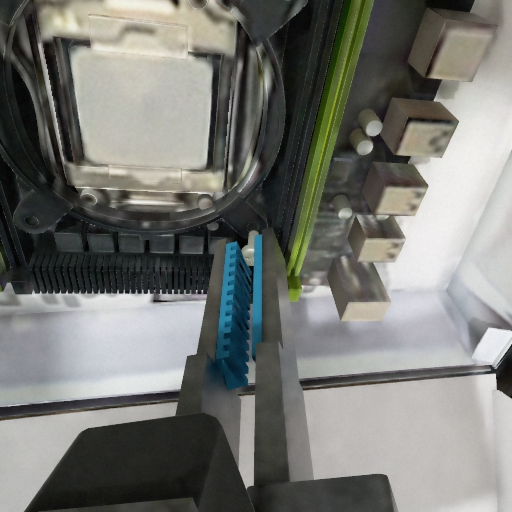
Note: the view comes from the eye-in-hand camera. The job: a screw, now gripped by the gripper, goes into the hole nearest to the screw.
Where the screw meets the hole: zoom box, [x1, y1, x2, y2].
[200, 190, 300, 290]
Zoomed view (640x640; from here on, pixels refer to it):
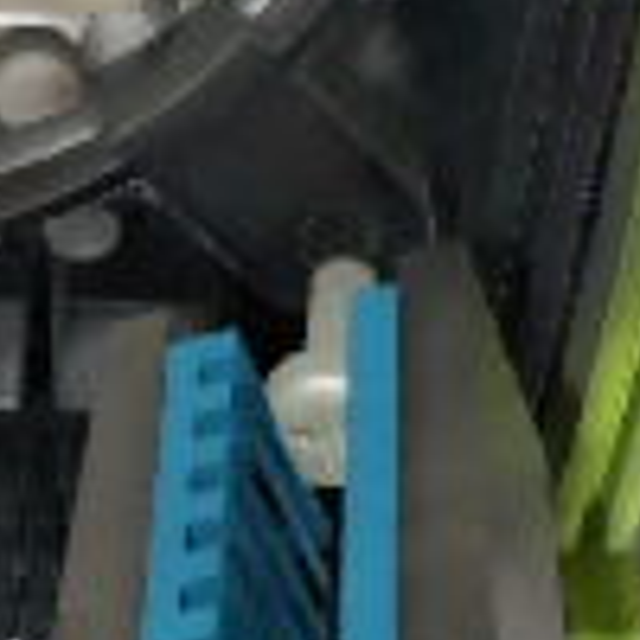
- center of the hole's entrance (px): (337, 241)
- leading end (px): (345, 281)
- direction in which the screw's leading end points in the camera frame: [0.04, -0.62, 0.79]
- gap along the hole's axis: 1.5 mm
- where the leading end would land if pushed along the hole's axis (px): (342, 265)

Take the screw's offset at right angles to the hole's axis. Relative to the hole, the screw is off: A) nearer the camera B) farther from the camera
B

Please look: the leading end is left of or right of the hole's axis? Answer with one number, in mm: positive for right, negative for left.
0.1
